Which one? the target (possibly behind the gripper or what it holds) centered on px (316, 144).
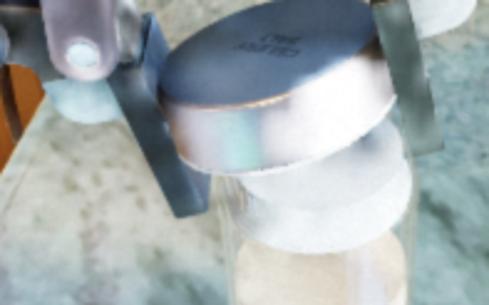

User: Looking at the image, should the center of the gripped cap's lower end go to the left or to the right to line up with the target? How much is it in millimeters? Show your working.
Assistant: Lower end at (286, 108), target at (316, 144)
Gap along the axis ≈ 14.4 mm
Pushed straight on, it lands at (290, 163)
Its miss has a component of 27.6 px to the left
Scale that way ≈ 4.78 px/mm
Offset = 27.6 / 4.78 = 5.8 mm
Final answer: 5.8 mm right
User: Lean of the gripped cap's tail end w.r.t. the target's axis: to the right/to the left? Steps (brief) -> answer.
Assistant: Lower end at (286, 108)
10 mm back along its center line: (272, 64)
If it were straight, that would be at (284, 67)
The difference has a component of 11.5 px to the left
At about 5.2 px/mm, that's 11.5 / 5.2 = 2.2 mm
Its tail end leans asin(2.2 / 10) = 13° that way, so its lower end points to the right
Final answer: left
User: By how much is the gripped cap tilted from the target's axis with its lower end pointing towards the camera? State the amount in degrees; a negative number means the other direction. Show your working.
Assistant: Lower end at (286, 108)
10 mm back along its center line: (272, 64)
If it were straight, that would be at (284, 67)
The difference has a component of 4.3 px further from the camera
At about 2.99 px/mm, that's 4.3 / 2.99 = 1.4 mm
Its tail end leans asin(1.4 / 10) = 8° that way, so its lower end points nearer to the camera
Final answer: 8
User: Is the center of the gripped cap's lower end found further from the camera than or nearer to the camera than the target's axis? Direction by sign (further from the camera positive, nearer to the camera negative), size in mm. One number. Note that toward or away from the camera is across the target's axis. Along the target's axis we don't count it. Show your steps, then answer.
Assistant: Lower end at (286, 108), target at (316, 144)
Gap along the axis ≈ 14.4 mm
Pushed straight on, it lands at (290, 163)
Its miss has a component of 17.4 px nearer to the camera
Scale that way ≈ 3.13 px/mm
Offset = 17.4 / 3.13 = 5.6 mm
Final answer: -5.6
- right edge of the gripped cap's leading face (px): (399, 80)
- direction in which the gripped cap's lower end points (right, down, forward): [0.23, 0.87, 0.43]
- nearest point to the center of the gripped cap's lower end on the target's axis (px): (314, 89)
